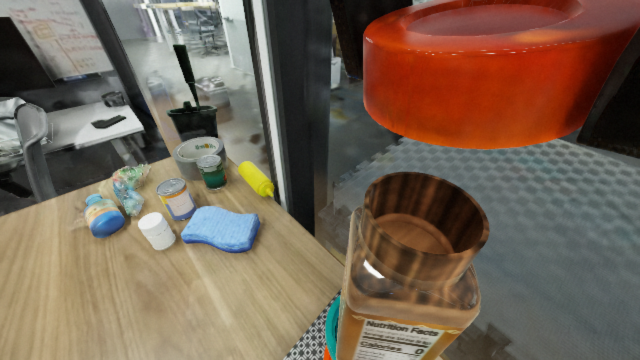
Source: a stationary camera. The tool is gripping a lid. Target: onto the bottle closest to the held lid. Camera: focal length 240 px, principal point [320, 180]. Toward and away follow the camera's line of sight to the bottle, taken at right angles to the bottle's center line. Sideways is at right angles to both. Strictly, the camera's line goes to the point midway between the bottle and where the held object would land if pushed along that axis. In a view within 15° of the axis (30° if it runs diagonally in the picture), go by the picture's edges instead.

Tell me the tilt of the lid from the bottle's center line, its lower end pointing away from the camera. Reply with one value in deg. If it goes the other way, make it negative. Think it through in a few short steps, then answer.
If it were straight, the lid would be seen about 73° from end-on
It's seen about 66° from end-on
Its rear end leans 73 - 66 = 7° closer to the camera, so its lower end points farther from the camera
Answer: +7

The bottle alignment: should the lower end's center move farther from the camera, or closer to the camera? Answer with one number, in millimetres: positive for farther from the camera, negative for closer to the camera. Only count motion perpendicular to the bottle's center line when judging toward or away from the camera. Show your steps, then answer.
Lower end at [461, 91], bottle at [423, 207]
Gap along the axis ≈ 35.6 mm
Pushed straight on, it lands at [420, 202]
Its miss has a component of 3.3 px farther from the camera
Scale that way ≈ 2.04 px/mm
Offset = 3.3 / 2.04 = 1.6 mm
Answer: -1.6

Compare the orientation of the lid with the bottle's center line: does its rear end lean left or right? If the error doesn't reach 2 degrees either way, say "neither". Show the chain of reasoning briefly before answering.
Lower end at [461, 91]
10 mm back along its center line: [472, 43]
If it were straight, that would be at [479, 42]
The difference has a component of 6.2 px left
At about 5.53 px/mm, that's 6.2 / 5.53 = 1.1 mm
Its rear end leans asin(1.1 / 10) = 6° that way, so its lower end points right
Answer: Left

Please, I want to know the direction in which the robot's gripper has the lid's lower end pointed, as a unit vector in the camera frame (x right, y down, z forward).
[0.17, 0.72, 0.67]

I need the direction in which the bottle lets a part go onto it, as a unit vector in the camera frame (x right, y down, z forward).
[0.00, 0.77, 0.63]

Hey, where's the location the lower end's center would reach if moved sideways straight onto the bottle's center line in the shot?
[467, 95]
